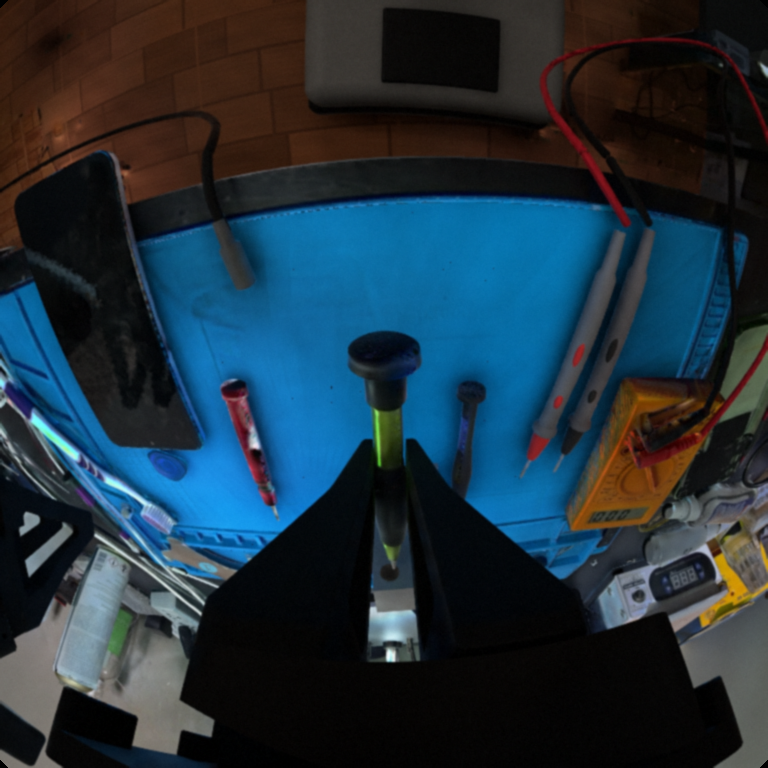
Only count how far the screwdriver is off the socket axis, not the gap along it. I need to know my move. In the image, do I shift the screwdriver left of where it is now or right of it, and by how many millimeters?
Left of it, 2.1 mm
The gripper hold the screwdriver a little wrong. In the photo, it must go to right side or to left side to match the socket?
Left side
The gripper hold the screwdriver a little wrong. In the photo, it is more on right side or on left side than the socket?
Right side
